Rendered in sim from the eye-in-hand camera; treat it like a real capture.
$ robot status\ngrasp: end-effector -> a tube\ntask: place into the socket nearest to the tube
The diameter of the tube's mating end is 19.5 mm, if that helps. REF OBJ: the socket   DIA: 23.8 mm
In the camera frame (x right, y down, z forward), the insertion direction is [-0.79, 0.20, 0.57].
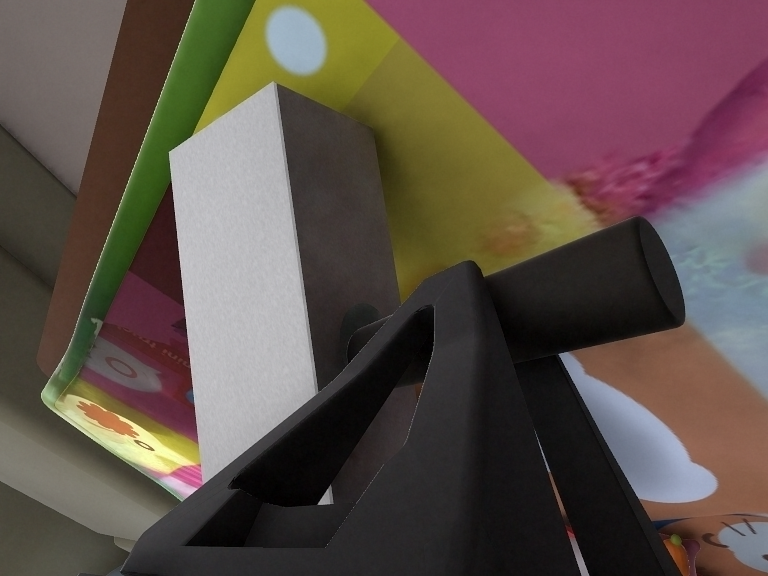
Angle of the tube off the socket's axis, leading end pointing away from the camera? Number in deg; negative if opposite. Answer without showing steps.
+7

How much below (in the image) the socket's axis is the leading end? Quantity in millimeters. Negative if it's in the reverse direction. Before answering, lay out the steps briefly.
Leading end at (370, 359), socket at (368, 344)
Gap along the axis ≈ 2.3 mm
Pushed straight in, it lands at (363, 360)
Its miss has a component of 15.1 px down in the image
Scale that way ≈ 3.6 px/mm
Offset = 15.1 / 3.6 = 4.2 mm
So: +4.2

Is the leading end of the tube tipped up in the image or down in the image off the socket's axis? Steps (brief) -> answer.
Leading end at (370, 359)
50 mm back along its center line: (534, 308)
If it were straight, that would be at (551, 332)
The difference has a component of 26.0 px up in the image
At about 4.78 px/mm, that's 26.0 / 4.78 = 5.4 mm
Its rear end leans asin(5.4 / 50) = 6° that way, so its leading end points down in the image
So: Down

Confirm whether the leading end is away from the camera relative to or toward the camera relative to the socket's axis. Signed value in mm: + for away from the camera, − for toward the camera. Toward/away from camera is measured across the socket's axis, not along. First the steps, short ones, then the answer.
Leading end at (370, 359), socket at (368, 344)
Gap along the axis ≈ 2.3 mm
Pushed straight in, it lands at (363, 360)
Its miss has a component of 6.8 px toward the camera
Scale that way ≈ 2.24 px/mm
Offset = 6.8 / 2.24 = 3.0 mm
So: -3.0
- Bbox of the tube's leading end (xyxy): [345, 327, 393, 392]
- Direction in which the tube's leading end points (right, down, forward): [-0.70, 0.31, 0.65]
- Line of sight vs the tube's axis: 45°
